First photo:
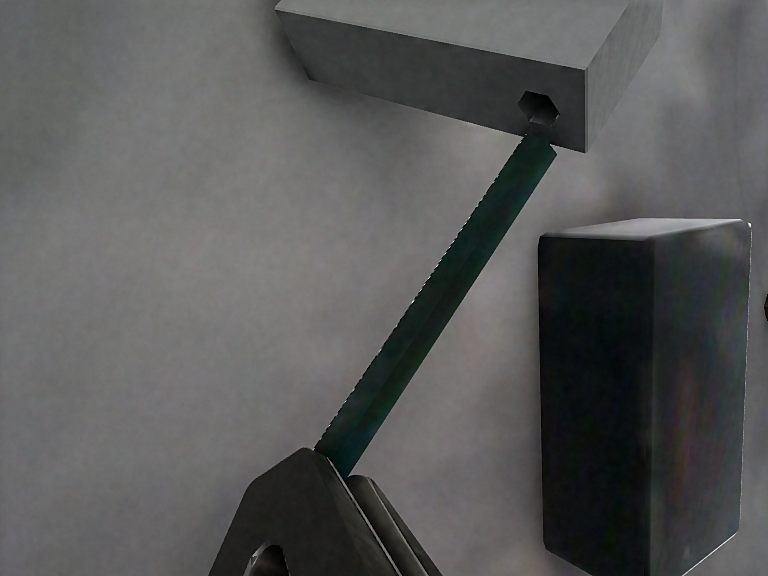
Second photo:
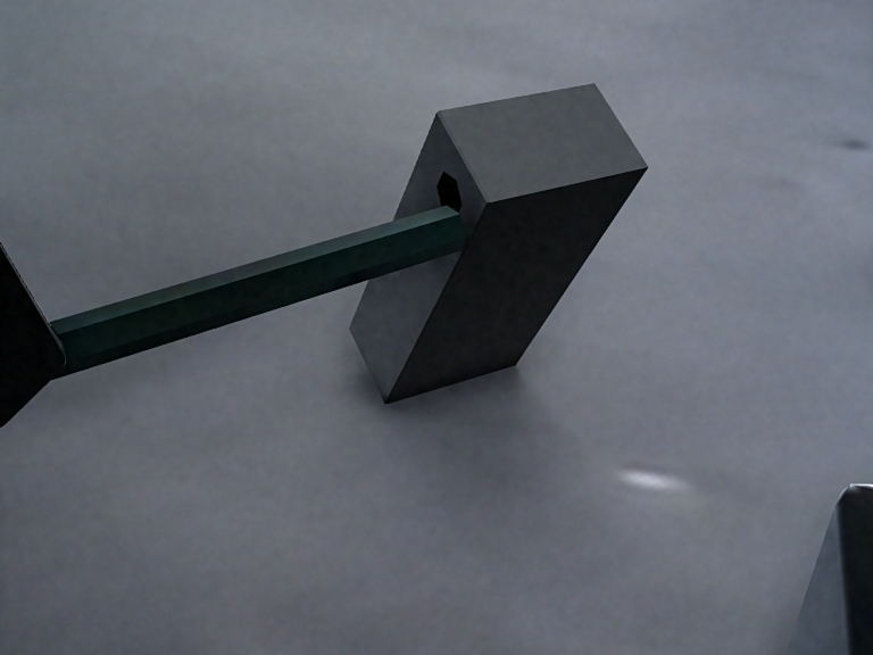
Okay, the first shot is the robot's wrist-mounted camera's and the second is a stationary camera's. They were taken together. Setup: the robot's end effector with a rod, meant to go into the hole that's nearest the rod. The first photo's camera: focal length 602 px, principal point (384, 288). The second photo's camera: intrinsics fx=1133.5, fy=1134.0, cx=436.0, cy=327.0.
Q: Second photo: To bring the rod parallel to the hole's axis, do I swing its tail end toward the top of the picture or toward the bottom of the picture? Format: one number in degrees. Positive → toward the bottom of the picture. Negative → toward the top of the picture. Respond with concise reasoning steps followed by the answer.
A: Leading end at (453, 228)
50 mm back along its center line: (171, 314)
If it were straight, that would be at (165, 294)
The difference has a component of 20.4 px toward the bottom of the picture
At about 6.73 px/mm, that's 20.4 / 6.73 = 3.0 mm
Its tail end leans asin(3.0 / 50) = 3° that way, so its leading end points toward the top of the picture
Answer: -3
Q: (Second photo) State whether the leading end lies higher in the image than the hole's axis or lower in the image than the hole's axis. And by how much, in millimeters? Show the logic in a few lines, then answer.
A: Leading end at (453, 228), hole at (449, 195)
Gap along the axis ≈ 2.9 mm
Pushed straight in, it lands at (468, 224)
Its miss has a component of 32.6 px toward the bottom of the picture
Scale that way ≈ 5.87 px/mm
Offset = 32.6 / 5.87 = 5.6 mm
Answer: Lower, 5.6 mm
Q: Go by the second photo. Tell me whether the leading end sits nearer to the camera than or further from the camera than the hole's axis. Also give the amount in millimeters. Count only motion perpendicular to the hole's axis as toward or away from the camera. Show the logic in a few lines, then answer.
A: The second photo: leading end at (453, 228), hole at (449, 195)
The first photo: leading end at (538, 148), hole at (538, 108)
Let g be the gap along the axis, d the offset away from the second photo's camera, and s the offset downward in the second photo
s ≈ 5.6 mm
In the second photo it looks 0.4 mm out along the axis: 0.88 g + 0.48 d - 0.01 s = 0.4
In the first photo it looks 4.2 mm across the axis (right is positive): -1.0 d - 0.06 s = 4.2
Solving: g = 3.0 mm, d = -4.5 mm
Answer: Nearer, 4.5 mm
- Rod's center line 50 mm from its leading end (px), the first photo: (393, 366)
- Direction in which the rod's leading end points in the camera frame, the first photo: [0.55, -0.80, 0.23]
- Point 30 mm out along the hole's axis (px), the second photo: (288, 230)
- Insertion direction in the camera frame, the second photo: [0.86, -0.24, 0.44]
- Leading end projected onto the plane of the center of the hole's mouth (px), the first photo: (545, 137)
